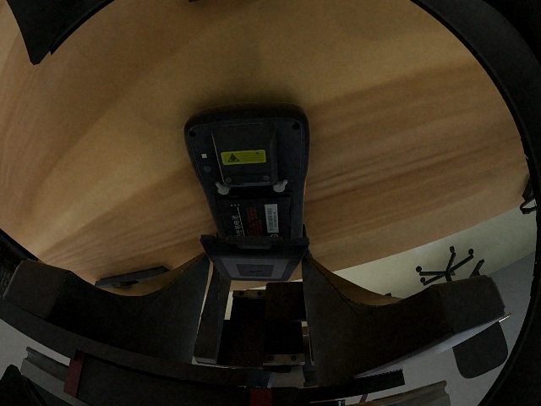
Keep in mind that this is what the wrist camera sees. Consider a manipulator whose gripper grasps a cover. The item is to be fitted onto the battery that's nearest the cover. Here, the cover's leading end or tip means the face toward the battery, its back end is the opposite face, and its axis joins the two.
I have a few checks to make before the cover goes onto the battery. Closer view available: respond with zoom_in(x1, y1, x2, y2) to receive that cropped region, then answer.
zoom_in(140, 100, 350, 310)
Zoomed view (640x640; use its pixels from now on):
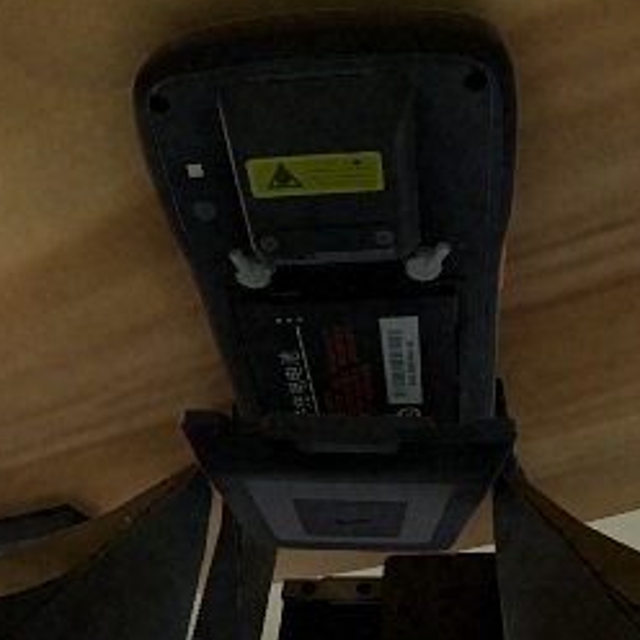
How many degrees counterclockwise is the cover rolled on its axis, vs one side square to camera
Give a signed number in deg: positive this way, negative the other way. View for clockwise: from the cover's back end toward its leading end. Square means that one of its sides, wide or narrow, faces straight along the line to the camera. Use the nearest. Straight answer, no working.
+1.3
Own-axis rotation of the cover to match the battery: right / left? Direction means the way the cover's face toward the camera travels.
Left
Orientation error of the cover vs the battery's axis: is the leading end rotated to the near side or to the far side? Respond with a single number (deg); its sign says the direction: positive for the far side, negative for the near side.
-14.0
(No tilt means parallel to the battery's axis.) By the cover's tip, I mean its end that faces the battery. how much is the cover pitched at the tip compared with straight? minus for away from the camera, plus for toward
+14.0°
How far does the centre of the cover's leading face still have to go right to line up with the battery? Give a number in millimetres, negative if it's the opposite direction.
+1
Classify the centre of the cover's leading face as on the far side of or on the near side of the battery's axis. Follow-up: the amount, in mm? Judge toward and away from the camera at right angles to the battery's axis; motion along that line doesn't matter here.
5 mm to the near side
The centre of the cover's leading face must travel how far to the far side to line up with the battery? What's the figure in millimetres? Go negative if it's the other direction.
+5
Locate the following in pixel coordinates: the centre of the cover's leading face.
(352, 483)
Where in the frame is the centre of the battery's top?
(358, 400)
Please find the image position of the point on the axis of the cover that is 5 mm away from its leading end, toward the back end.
(351, 504)
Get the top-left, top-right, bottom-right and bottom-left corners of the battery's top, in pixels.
(229, 306), (456, 297), (455, 470), (287, 474)
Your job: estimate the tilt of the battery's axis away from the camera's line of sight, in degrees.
54.4
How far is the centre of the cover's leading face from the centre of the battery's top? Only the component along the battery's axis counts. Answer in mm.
27 mm
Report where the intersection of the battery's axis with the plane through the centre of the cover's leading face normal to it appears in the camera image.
(354, 494)
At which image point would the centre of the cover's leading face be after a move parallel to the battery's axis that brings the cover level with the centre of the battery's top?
(356, 388)
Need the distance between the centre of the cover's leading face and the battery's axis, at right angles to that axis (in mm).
5
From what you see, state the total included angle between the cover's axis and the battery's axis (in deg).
14.0
